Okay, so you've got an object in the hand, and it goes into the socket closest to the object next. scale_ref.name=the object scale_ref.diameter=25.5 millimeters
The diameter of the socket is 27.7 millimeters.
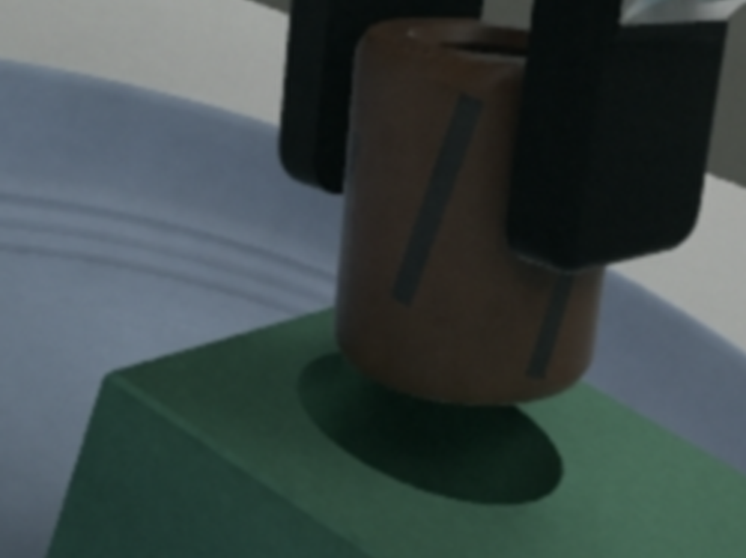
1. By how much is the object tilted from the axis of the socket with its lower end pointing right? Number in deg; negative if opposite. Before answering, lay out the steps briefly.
Lower end at [461, 357]
30 mm back along its center line: [493, 56]
If it were straight, that would be at [571, 77]
The difference has a component of 80.8 px left
At about 10.78 px/mm, that's 80.8 / 10.78 = 7.5 mm
Its rear end leans asin(7.5 / 30) = 14° that way, so its lower end points right
Answer: 14
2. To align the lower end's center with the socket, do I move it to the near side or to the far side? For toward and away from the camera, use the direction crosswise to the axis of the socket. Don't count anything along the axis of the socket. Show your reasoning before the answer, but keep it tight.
Lower end at [461, 357], socket at [431, 423]
Gap along the axis ≈ 7.0 mm
Pushed straight in, it lands at [437, 418]
Its miss has a component of 6.6 px to the far side
Scale that way ≈ 4.32 px/mm
Offset = 6.6 / 4.32 = 1.5 mm
Answer: near side
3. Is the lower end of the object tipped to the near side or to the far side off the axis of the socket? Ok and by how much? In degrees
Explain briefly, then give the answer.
If it were straight, the object would be seen about 68° from end-on
It's seen about 69° from end-on
Its rear end leans 69 - 68 = 1° to the far side, so its lower end points to the near side
Answer: 1° to the near side
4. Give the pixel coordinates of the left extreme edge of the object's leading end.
[336, 339]
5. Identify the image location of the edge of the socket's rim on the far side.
[451, 371]
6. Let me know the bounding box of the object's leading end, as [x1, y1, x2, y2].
[333, 313, 588, 409]
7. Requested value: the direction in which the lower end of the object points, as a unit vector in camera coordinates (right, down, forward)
[-0.10, 0.96, 0.25]
